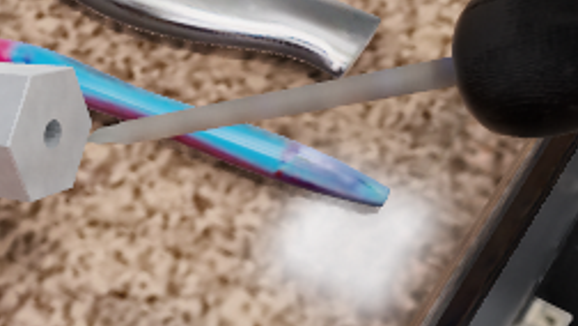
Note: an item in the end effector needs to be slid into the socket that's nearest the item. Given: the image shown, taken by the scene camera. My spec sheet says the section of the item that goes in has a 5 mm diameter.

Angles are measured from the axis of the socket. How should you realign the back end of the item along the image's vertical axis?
Tilt it down
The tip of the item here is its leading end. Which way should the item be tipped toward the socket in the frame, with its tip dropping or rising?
rising
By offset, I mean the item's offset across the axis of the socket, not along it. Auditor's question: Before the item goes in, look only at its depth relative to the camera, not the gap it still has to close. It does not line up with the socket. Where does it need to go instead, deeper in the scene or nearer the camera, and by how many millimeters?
Nearer the camera, 7.3 mm
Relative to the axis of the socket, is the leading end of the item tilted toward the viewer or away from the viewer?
Away
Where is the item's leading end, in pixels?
[87, 140]
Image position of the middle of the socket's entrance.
[52, 134]
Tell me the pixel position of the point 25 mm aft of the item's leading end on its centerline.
[185, 121]
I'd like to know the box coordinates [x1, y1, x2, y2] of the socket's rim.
[44, 119, 61, 149]
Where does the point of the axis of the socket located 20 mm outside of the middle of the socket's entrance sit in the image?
[133, 143]
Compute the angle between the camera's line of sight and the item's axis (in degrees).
52
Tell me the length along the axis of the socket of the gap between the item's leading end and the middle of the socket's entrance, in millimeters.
4.5
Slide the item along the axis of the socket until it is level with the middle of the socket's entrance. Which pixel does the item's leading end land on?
[70, 138]
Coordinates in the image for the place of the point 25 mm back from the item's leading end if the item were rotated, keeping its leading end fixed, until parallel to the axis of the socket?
[192, 152]
